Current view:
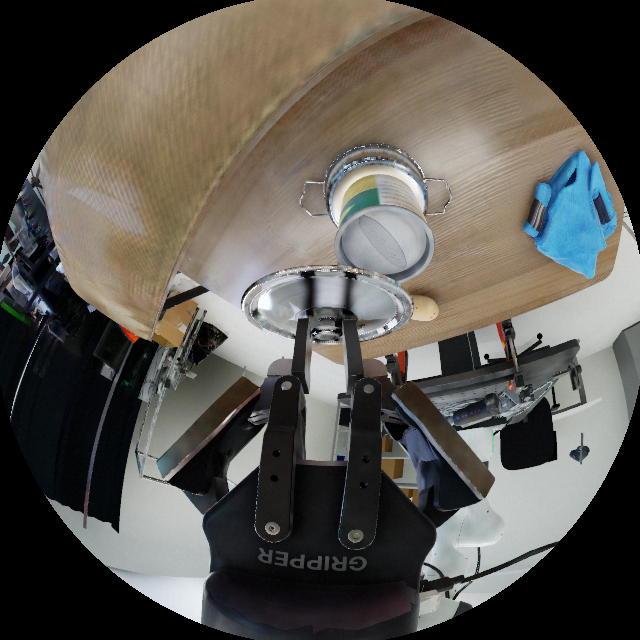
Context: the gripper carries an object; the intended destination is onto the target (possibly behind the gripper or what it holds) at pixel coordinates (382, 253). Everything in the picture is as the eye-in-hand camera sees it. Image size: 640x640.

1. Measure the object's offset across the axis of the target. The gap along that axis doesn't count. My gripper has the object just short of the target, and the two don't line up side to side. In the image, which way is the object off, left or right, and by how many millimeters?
Left, 32 mm
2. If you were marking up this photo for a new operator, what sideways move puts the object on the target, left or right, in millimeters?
Right, 32 mm
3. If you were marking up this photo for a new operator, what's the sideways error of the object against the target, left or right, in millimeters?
Left, 32 mm
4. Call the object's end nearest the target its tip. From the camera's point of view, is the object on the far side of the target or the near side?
The far side
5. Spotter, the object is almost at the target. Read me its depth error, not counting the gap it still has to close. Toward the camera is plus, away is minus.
-13 mm
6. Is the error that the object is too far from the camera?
Yes
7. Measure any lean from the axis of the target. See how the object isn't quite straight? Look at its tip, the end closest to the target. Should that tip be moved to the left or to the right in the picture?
Right
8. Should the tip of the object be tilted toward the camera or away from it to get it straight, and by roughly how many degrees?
Away from the camera, 10°
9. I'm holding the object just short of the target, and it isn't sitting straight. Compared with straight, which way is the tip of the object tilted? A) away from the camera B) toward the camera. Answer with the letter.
B
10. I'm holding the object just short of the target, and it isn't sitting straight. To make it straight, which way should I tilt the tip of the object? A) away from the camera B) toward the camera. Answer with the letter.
A
